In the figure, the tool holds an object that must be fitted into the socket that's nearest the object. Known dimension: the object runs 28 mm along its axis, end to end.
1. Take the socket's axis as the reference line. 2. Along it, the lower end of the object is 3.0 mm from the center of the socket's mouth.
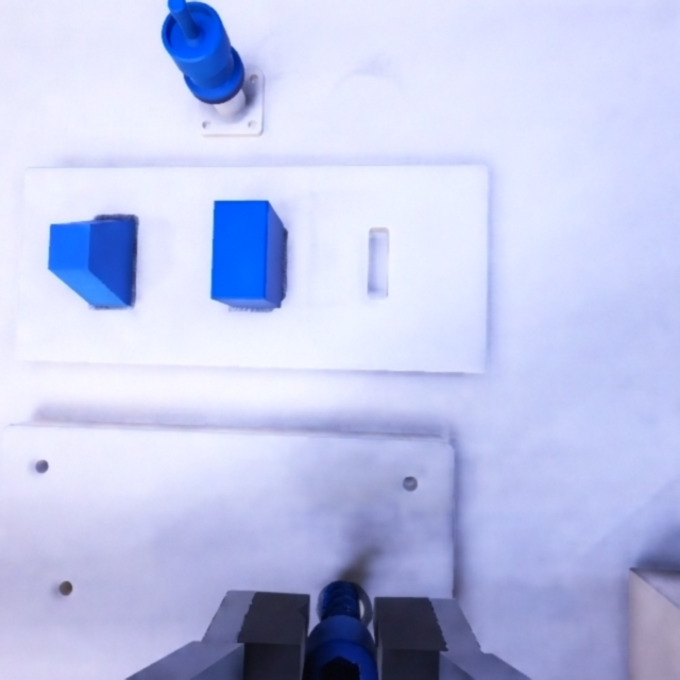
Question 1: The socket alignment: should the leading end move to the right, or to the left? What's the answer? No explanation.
Right

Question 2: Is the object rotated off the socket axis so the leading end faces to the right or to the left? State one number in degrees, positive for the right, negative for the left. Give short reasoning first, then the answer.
Leading end at (341, 599)
20 mm back along its center line: (340, 651)
If it were straight, that would be at (333, 661)
The difference has a component of 5.9 px to the right
At about 5.65 px/mm, that's 5.9 / 5.65 = 1.0 mm
Its tail end leans asin(1.0 / 20) = 3° that way, so its leading end points to the left
=> -3

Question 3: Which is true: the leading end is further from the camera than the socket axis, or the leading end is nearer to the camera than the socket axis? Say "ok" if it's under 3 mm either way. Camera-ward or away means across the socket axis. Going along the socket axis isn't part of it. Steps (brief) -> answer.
Leading end at (341, 599), socket at (344, 609)
Gap along the axis ≈ 3.0 mm
Pushed straight in, it lands at (342, 591)
Its miss has a component of 17.3 px nearer to the camera
Scale that way ≈ 4.43 px/mm
Offset = 17.3 / 4.43 = 3.9 mm
=> Nearer

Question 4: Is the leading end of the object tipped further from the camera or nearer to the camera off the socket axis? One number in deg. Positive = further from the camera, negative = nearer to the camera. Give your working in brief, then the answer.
If it were straight, the object would be seen about 29° from end-on
It's seen about 24° from end-on
Its tail end leans 29 - 24 = 5° nearer to the camera, so its leading end points further from the camera
=> 5
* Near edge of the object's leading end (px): (343, 579)
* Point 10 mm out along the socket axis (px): (341, 637)
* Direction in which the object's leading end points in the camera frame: [0.01, 0.13, 0.99]
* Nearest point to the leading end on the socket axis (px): (343, 617)
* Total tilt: 6°
